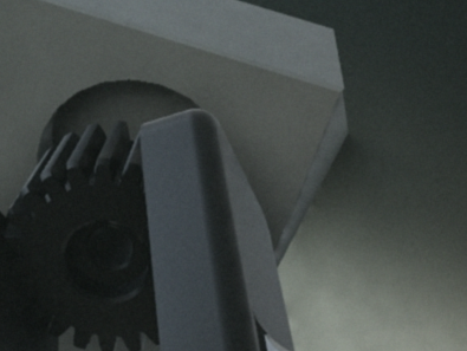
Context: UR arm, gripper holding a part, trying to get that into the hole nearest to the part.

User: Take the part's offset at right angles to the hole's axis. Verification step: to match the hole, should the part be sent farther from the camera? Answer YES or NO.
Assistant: NO

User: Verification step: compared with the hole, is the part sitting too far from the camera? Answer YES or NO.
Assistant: YES

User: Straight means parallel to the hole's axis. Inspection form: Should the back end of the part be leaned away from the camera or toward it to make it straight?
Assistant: The back end should be leaned 5.1° away from the camera.

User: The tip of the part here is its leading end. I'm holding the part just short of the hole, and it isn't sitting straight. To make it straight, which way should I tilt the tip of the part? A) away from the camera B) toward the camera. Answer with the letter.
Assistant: B

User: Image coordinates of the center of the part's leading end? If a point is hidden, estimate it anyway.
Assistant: [122, 211]

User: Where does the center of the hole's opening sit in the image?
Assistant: [133, 173]

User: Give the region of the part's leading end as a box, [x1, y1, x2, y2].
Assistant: [29, 119, 220, 296]

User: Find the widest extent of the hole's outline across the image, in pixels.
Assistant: 200 px

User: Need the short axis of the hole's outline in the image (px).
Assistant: 174 px

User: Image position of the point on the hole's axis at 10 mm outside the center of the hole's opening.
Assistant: [118, 216]

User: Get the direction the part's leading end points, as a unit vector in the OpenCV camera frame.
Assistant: [0.18, -0.29, 0.94]

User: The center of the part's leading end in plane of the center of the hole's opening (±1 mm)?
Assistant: No

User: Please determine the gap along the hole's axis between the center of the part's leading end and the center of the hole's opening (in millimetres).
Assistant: 6 mm

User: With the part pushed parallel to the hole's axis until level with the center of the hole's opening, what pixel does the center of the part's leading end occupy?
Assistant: [132, 185]
